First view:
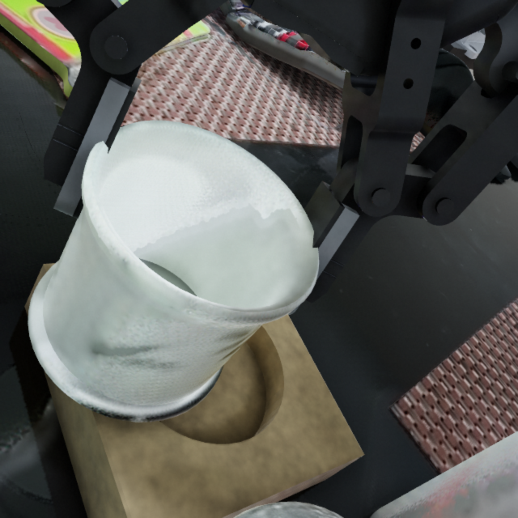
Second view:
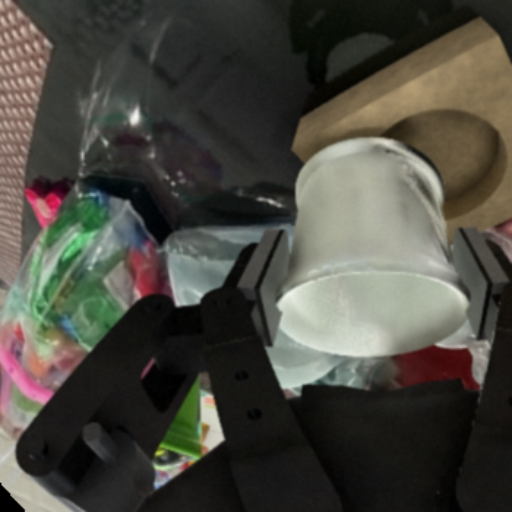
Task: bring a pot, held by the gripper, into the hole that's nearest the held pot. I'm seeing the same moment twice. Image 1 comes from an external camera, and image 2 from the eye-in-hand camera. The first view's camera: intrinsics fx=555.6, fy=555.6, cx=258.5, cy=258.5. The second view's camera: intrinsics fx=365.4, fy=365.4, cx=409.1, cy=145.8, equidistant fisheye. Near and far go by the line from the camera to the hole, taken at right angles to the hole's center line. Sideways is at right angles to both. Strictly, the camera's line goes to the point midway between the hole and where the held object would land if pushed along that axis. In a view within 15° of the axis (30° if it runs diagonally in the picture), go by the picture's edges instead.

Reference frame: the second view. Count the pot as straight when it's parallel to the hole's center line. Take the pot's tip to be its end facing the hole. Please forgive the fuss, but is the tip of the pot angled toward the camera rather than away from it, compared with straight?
Yes

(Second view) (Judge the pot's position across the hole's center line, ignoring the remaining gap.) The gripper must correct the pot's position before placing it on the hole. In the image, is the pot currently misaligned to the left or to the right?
To the left

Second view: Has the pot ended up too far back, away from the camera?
Yes

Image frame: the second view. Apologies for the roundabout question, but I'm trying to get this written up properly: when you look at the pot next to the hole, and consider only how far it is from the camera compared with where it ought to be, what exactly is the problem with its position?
It's too far from the camera
